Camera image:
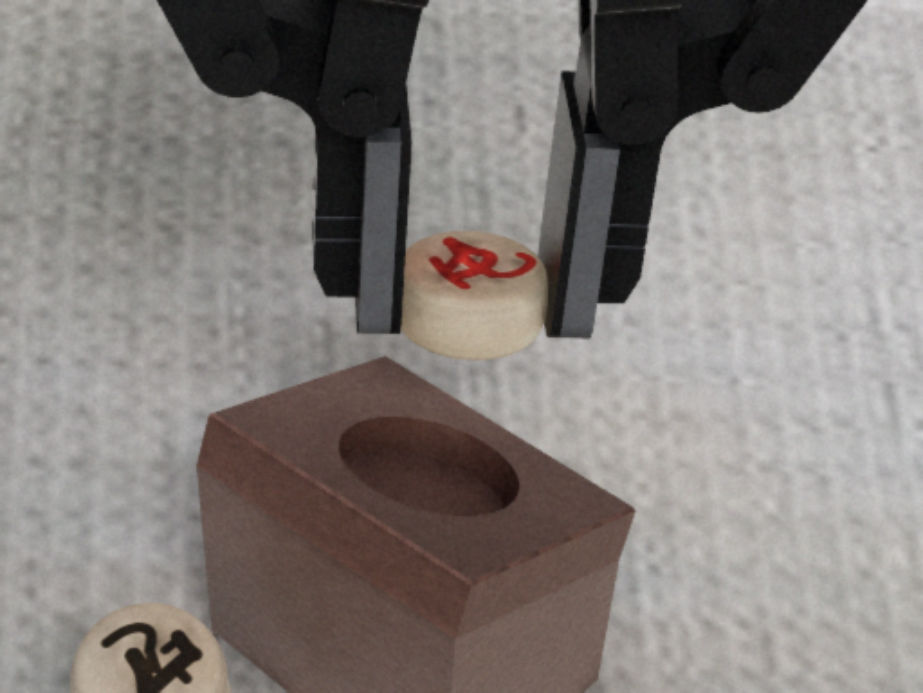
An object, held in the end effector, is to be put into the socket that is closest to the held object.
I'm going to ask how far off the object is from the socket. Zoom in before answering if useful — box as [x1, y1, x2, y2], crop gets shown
[230, 140, 680, 590]
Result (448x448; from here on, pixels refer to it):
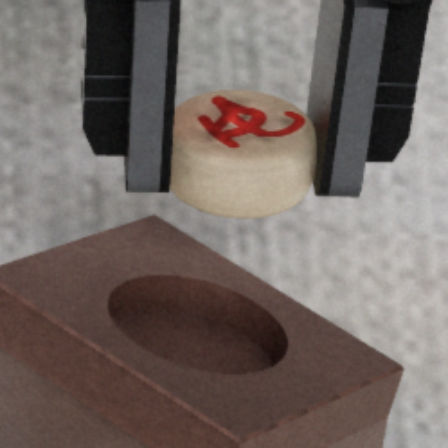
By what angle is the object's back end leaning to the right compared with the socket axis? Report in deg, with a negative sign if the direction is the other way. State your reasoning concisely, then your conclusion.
Leading end at (236, 183)
10 mm back along its center line: (241, 129)
If it were straight, that would be at (252, 128)
The difference has a component of 10.5 px to the left
At about 6.31 px/mm, that's 10.5 / 6.31 = 1.7 mm
Its back end leans asin(1.7 / 10) = 10° that way, so its leading end points to the right
Final answer: -10
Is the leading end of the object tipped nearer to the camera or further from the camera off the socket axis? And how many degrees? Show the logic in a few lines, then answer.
If it were straight, the object would be seen about 65° from end-on
It's seen about 58° from end-on
Its back end leans 65 - 58 = 7° nearer to the camera, so its leading end points further from the camera
Final answer: further, 7°
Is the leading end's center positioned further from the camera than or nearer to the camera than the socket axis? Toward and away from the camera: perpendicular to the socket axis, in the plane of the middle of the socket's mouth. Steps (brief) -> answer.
Leading end at (236, 183), socket at (198, 323)
Gap along the axis ≈ 24.8 mm
Pushed straight in, it lands at (199, 314)
Its miss has a component of 8.4 px further from the camera
Scale that way ≈ 2.86 px/mm
Offset = 8.4 / 2.86 = 2.9 mm
Final answer: further
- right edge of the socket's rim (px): (287, 348)
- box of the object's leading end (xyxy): [162, 144, 310, 223]
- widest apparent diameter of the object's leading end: 148 px
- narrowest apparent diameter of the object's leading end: 78 px
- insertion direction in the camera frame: [-0.25, 0.87, 0.43]
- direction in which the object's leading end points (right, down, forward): [-0.07, 0.84, 0.53]
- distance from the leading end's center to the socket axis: 2.9 mm
